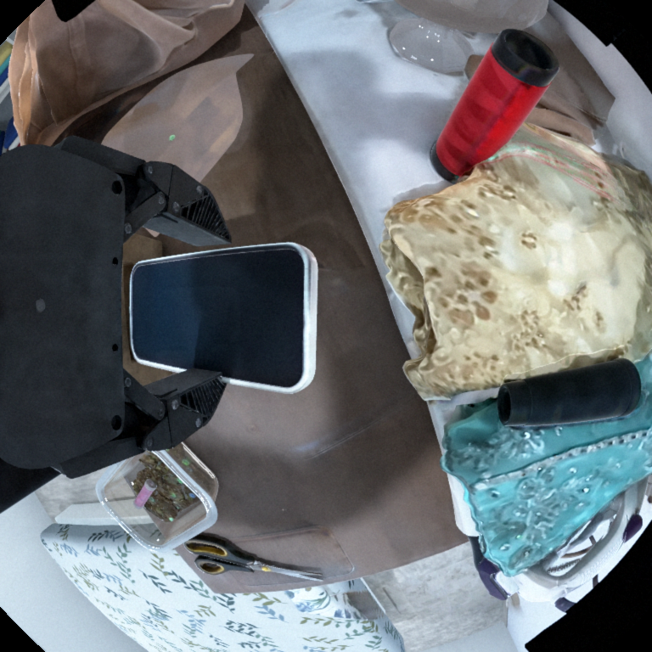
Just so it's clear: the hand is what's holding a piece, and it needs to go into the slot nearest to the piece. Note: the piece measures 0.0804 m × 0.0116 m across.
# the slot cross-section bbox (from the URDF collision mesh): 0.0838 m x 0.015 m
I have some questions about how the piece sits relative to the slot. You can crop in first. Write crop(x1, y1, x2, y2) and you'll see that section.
crop(70, 110, 360, 400)
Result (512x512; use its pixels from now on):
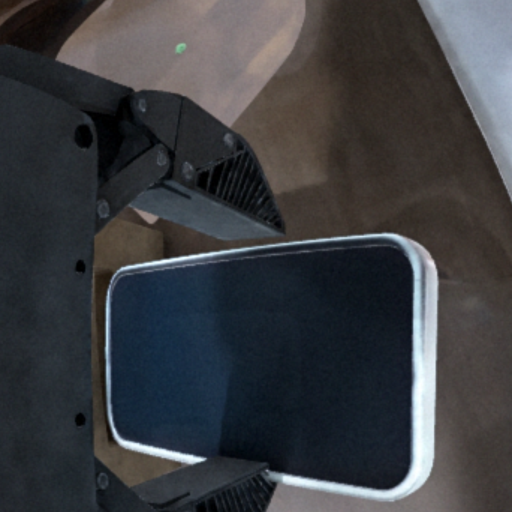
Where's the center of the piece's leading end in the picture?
(114, 357)
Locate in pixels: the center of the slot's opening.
(108, 356)
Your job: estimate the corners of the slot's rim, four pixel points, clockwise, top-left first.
(94, 266), (113, 269), (127, 442), (109, 448)
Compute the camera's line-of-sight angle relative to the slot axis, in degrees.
50
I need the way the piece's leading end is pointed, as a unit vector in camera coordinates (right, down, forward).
[-0.94, -0.05, 0.34]
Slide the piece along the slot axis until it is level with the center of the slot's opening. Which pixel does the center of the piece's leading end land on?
(107, 357)
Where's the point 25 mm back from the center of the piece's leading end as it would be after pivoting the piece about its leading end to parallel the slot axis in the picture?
(155, 351)
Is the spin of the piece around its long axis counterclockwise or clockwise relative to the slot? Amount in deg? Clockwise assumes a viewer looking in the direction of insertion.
1° clockwise
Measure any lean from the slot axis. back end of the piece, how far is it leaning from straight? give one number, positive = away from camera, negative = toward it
-18°
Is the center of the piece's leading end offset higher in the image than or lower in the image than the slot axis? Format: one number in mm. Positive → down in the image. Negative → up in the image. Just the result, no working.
1
